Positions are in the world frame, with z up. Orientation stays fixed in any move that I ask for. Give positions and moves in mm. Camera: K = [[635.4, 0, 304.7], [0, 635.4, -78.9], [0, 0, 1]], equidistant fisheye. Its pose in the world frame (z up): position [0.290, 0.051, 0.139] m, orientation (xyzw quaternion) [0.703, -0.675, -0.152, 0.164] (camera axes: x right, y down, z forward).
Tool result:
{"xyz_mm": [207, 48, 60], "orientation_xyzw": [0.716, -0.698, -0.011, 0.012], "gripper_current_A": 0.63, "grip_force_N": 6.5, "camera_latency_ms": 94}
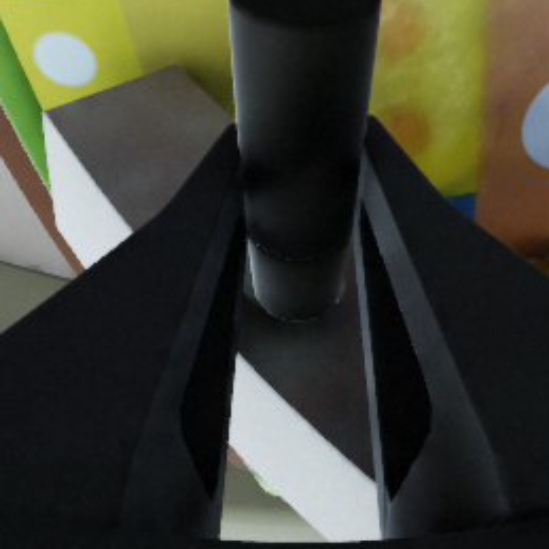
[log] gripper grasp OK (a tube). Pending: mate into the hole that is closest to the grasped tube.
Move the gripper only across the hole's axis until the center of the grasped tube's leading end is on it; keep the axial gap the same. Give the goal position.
[207, 49, 55]
